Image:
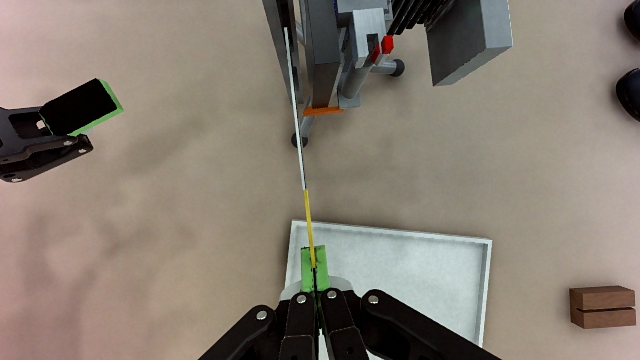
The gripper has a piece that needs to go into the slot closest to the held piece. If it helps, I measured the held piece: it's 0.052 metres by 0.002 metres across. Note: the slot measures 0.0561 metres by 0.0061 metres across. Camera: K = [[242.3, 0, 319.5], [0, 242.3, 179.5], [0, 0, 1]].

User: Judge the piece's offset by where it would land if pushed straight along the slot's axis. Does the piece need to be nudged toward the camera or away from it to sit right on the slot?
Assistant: Toward it
